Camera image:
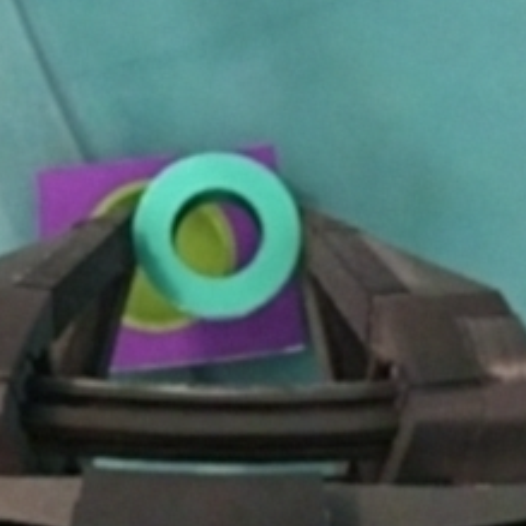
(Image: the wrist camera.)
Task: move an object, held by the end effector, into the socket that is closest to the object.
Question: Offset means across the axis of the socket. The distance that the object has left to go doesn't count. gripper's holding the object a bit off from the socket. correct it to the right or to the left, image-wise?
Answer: to the left

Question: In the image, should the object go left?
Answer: Yes

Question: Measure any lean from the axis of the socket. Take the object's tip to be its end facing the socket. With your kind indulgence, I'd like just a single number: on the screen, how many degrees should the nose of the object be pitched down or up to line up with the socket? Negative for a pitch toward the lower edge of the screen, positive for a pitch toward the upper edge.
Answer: -4°

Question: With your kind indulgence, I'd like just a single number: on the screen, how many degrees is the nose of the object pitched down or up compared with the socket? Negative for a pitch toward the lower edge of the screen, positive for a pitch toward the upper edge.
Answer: +4°

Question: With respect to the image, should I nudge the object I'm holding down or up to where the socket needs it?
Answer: up

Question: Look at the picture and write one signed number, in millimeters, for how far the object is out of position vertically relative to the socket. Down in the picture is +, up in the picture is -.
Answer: +1.4 mm
